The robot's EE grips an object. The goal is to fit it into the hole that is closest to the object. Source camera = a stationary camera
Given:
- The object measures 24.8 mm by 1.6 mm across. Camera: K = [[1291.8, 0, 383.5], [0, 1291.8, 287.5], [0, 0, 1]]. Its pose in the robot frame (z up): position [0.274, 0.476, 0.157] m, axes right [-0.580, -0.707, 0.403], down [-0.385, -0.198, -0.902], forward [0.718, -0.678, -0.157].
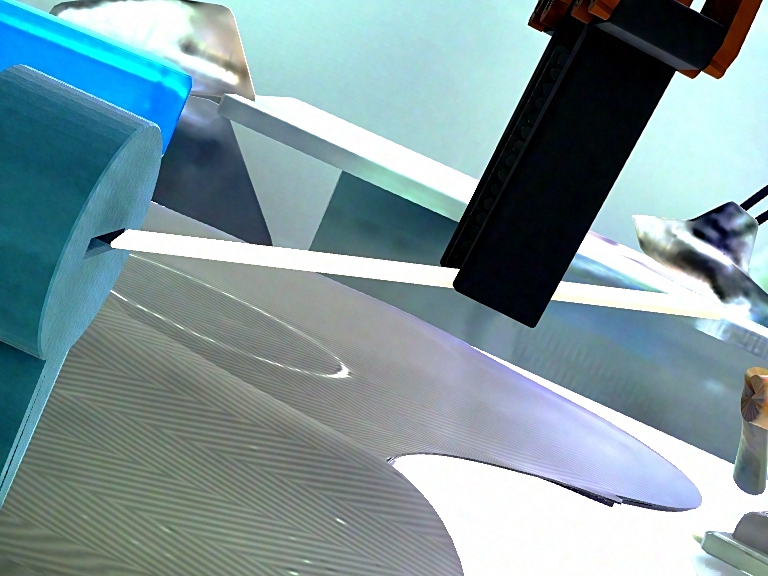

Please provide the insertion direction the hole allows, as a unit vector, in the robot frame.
[0.70, 0.71, 0.00]
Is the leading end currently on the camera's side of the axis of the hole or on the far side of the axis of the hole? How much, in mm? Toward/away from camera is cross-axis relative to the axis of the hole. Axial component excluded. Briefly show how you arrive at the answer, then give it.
Leading end at (118, 237), hole at (104, 243)
Gap along the axis ≈ 3.6 mm
Pushed straight in, it lands at (105, 231)
Its miss has a component of 4.2 px towards the camera
Scale that way ≈ 0.95 px/mm
Offset = 4.2 / 0.95 = 4.4 mm
=> camera's side, 4.4 mm
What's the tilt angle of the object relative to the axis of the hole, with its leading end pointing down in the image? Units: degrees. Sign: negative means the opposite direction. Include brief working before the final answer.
Leading end at (118, 237)
50 mm back along its center line: (323, 262)
If it were straight, that would be at (306, 322)
The difference has a component of 62.5 px up in the image
At about 4.1 px/mm, that's 62.5 / 4.1 = 15.2 mm
Its tail end leans asin(15.2 / 50) = 18° that way, so its leading end points down in the image
=> 18
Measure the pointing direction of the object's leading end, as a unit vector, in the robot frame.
[0.57, 0.77, -0.28]
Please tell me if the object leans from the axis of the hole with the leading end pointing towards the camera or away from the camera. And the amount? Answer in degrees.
towards, 4 degrees
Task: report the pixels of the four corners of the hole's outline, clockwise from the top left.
(91, 238), (125, 227), (117, 247), (82, 260)
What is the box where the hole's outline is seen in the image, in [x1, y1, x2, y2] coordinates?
[82, 227, 125, 260]
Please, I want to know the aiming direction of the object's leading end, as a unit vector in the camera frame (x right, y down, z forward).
[-0.99, -0.12, -0.07]
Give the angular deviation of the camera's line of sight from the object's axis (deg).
82 degrees
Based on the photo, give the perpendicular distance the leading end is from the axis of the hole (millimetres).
5.2 mm
